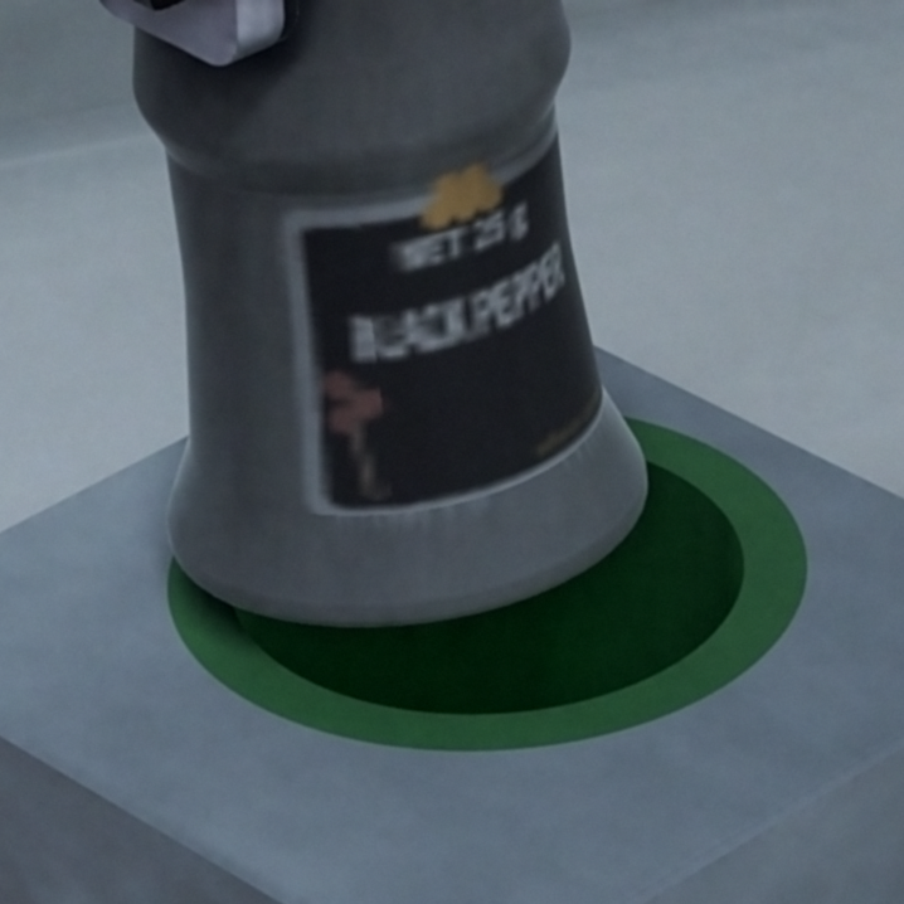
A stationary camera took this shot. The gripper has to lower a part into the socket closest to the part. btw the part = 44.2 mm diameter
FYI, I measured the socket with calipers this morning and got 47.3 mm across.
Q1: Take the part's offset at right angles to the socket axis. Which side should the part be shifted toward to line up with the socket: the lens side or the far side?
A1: the lens side
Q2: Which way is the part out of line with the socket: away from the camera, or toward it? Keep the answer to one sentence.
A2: It is out of line away from the camera.
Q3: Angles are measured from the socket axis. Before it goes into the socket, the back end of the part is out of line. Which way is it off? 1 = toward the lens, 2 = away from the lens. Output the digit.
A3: 2
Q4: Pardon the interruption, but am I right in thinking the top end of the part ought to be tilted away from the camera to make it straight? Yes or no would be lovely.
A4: No
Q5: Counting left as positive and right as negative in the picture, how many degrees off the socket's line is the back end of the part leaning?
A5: 3.5°
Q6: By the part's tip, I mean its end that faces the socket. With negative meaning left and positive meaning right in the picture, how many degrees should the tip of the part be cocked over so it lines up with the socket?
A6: -3.5°
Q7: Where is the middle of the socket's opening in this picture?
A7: (487, 570)
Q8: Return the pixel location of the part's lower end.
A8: (408, 514)
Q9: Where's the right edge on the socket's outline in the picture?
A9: (743, 557)
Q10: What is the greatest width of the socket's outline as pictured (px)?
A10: 513 px
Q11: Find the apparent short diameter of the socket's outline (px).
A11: 277 px
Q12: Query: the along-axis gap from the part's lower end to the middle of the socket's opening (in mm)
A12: 4.8 mm
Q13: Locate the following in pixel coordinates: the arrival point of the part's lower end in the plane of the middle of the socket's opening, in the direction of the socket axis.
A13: (411, 559)
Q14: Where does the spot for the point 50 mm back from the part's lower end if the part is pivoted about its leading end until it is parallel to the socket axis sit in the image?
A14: (382, 31)
